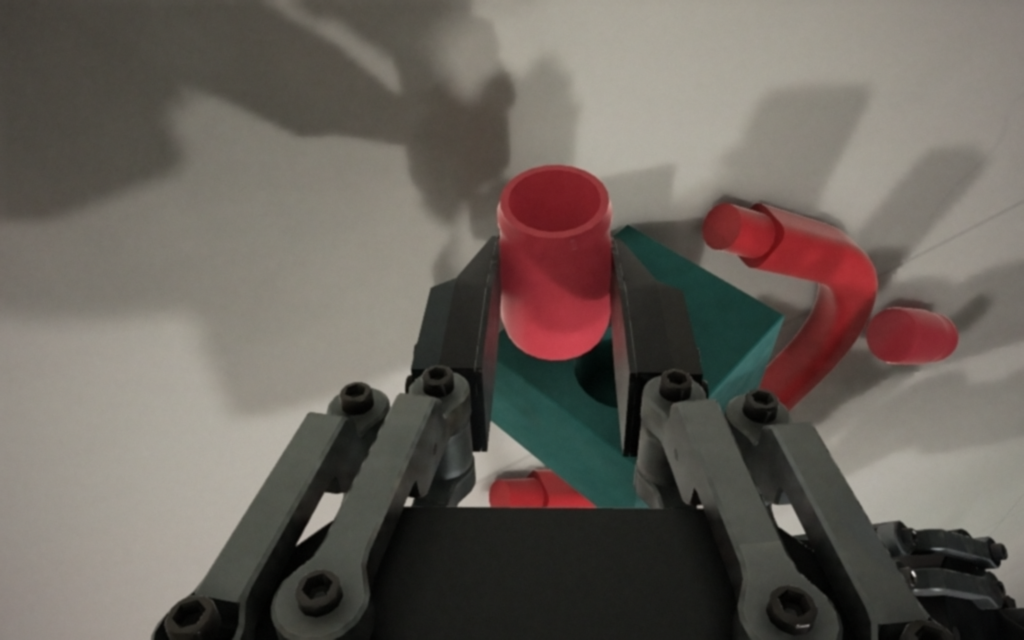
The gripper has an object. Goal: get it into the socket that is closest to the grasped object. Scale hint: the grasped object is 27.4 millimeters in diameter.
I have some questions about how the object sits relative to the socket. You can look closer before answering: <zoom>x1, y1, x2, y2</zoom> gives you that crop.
<zoom>410, 160, 770, 520</zoom>
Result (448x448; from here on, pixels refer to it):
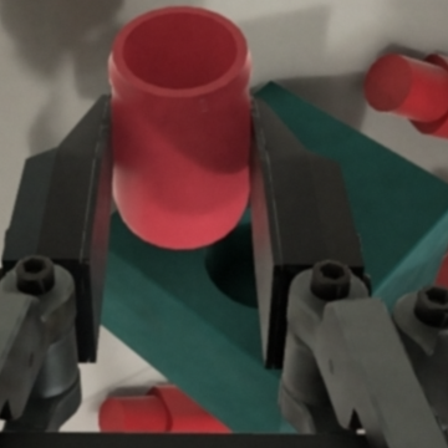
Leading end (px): (181, 203)
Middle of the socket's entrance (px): (267, 256)
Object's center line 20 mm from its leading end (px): (180, 136)
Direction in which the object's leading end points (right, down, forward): [0.05, 0.64, 0.77]
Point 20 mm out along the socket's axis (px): (273, 200)
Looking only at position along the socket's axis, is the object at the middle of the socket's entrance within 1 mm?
No
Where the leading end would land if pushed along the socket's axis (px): (182, 263)
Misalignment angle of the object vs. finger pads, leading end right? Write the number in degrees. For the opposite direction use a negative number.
+1
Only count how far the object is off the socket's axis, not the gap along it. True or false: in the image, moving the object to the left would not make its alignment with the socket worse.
False
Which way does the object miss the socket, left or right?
left
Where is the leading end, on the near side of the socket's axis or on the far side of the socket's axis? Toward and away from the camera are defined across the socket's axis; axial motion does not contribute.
Near side
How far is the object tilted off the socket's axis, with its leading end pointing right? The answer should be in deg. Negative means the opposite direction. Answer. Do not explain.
0
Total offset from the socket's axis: 19.3 mm
